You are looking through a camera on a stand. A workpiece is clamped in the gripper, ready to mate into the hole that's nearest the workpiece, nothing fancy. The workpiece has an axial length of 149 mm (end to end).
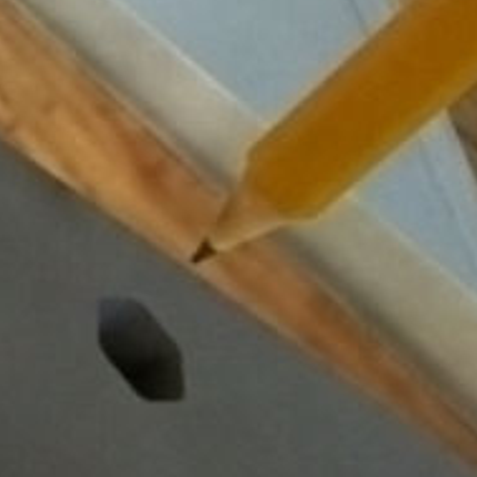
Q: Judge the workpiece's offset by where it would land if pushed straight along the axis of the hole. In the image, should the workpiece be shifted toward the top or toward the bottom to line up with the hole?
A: Toward the bottom
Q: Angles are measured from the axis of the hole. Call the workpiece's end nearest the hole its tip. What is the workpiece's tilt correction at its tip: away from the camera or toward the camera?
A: The tip needs 6.2° toward the camera.
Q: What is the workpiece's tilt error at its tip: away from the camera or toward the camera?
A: The tip is off by 6.2° away from the camera.
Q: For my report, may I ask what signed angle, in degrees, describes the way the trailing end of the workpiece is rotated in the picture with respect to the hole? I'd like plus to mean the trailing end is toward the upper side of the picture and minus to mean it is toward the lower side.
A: +5.7°
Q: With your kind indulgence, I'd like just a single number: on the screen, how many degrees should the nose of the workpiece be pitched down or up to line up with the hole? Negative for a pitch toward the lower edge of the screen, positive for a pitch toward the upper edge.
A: +5.7°
